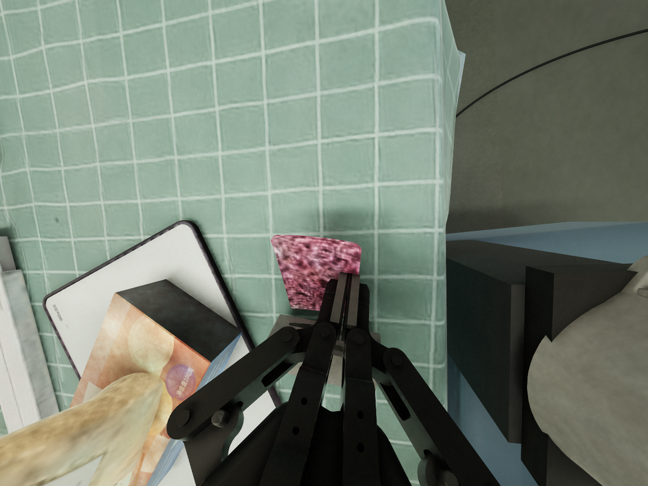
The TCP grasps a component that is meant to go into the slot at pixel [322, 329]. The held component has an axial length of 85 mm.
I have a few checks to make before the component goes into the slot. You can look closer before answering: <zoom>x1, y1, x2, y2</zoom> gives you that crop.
<zoom>220, 160, 440, 380</zoom>
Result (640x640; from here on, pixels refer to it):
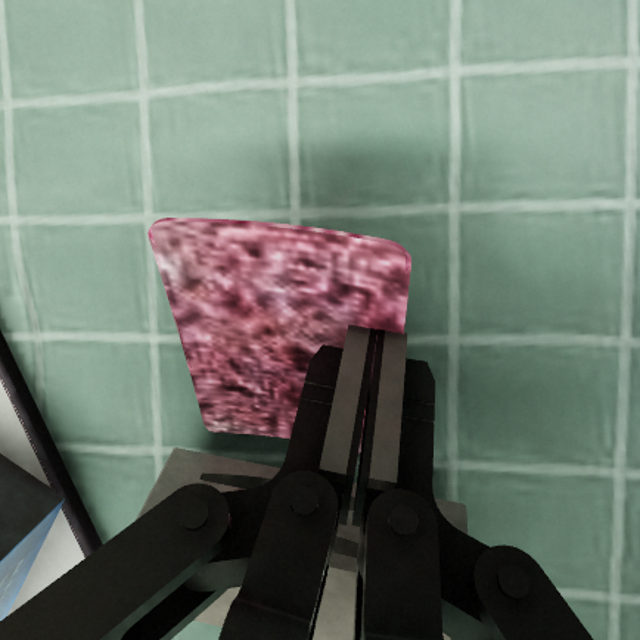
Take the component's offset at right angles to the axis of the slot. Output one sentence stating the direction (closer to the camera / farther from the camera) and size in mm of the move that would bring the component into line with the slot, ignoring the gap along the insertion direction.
Move it 12.9 mm closer to the camera.
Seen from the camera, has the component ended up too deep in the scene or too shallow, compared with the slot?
Too deep
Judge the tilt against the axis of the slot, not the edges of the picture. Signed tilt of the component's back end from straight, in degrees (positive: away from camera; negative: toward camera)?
-18°
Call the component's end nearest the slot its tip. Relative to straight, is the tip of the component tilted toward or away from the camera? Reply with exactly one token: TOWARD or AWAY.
AWAY
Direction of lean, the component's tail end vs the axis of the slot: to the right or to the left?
Left
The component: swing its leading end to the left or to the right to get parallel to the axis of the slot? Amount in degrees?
Left, 5°
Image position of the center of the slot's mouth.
(298, 491)
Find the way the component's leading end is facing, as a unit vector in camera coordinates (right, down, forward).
[0.04, 0.73, 0.69]
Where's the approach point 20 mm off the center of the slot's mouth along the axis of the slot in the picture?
(303, 437)
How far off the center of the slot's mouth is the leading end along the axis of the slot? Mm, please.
6.0 mm
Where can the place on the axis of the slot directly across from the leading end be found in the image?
(300, 475)
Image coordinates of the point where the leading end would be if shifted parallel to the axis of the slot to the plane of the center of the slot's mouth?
(295, 456)
